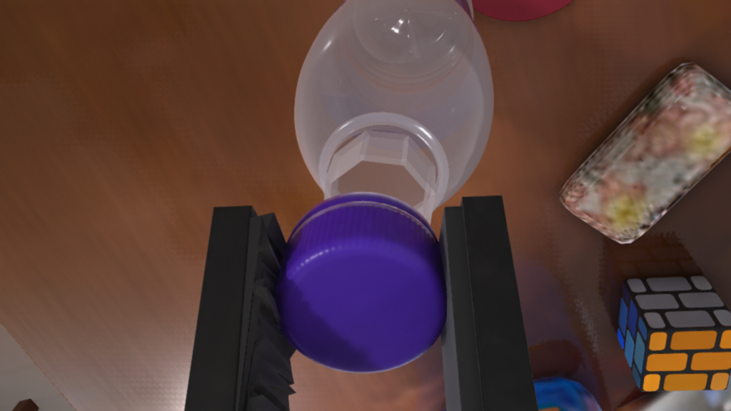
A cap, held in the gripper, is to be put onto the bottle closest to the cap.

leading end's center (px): (362, 258)
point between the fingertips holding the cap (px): (361, 238)
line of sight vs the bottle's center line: 30°
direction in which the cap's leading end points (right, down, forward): [0.00, -0.50, 0.87]
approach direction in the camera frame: [0.10, -0.49, 0.87]
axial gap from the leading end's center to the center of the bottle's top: 14.1 mm
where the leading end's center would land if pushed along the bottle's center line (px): (369, 221)
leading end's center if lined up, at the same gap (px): (372, 242)
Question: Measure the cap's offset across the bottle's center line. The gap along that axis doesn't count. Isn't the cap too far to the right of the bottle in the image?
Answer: No
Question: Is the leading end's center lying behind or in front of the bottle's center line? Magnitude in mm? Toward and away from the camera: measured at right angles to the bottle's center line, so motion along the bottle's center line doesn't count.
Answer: behind, 4.0 mm
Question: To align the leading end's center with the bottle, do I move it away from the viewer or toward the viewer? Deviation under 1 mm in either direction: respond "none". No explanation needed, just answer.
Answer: toward
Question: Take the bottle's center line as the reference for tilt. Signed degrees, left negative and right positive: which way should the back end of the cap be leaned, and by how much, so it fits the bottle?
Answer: -5°
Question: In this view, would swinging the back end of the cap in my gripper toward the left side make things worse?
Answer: No
